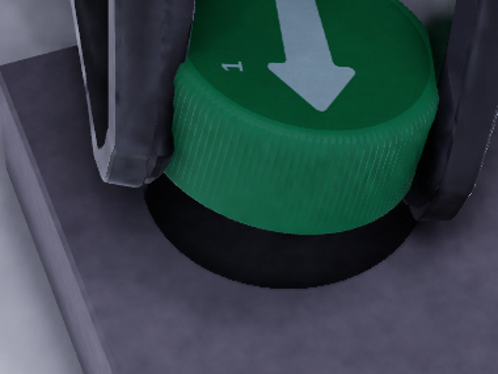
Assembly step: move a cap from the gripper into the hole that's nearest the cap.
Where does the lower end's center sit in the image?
(279, 132)
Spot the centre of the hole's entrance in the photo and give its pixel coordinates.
(284, 171)
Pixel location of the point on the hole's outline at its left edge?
(141, 164)
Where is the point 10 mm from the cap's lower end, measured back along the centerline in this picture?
(299, 61)
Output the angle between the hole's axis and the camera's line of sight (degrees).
38.8 degrees
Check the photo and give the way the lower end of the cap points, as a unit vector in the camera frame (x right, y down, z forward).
[-0.17, 0.73, 0.66]
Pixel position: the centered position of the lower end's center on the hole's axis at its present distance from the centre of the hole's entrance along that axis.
(287, 111)
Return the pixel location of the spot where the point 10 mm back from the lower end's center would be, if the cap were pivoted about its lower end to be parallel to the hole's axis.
(282, 68)
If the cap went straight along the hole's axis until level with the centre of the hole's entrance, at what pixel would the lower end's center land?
(276, 191)
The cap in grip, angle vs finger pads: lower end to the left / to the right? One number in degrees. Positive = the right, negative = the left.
0.6
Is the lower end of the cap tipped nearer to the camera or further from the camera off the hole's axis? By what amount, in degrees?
nearer, 7.8 degrees
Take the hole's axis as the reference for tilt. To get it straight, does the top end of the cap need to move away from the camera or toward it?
Toward
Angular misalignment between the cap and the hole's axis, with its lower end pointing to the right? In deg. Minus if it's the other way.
-10.0
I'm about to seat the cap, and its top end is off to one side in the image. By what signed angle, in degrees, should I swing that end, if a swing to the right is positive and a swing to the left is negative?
-10.0°
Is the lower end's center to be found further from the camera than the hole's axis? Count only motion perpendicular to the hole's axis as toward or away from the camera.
no
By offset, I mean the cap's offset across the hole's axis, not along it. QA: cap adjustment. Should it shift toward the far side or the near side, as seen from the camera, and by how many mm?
Far side, 2.8 mm
